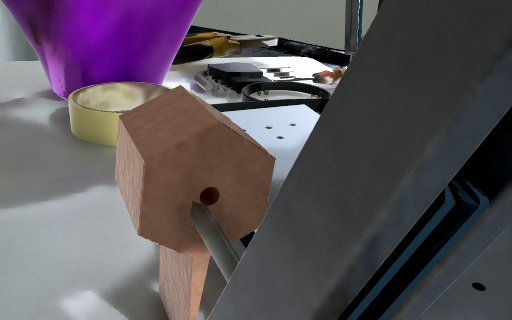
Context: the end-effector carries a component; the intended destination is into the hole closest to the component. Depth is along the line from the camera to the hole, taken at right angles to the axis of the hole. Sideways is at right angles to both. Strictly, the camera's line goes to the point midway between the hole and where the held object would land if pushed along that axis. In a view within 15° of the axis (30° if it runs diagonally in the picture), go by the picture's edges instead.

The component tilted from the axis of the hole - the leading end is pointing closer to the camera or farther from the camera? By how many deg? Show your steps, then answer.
If it were straight, the component would be seen about 33° from end-on
It's seen about 35° from end-on
Its back end leans 35 - 33 = 2° farther from the camera, so its leading end points closer to the camera
Answer: Closer, 2 degrees
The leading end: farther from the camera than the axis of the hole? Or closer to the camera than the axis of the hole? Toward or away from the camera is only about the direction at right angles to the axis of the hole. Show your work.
Leading end at (192, 201), hole at (209, 196)
Gap along the axis ≈ 4.3 mm
Pushed straight in, it lands at (187, 194)
Its miss has a component of 14.1 px closer to the camera
Scale that way ≈ 2.79 px/mm
Offset = 14.1 / 2.79 = 5.1 mm
Answer: Closer
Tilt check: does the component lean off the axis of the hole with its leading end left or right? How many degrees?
Right, 1 degree
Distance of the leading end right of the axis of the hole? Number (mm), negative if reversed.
-5.0
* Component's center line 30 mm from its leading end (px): (229, 262)
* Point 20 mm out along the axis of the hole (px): (234, 229)
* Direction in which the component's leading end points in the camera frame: [-0.40, -0.42, 0.82]
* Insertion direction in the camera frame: [-0.41, -0.39, 0.83]
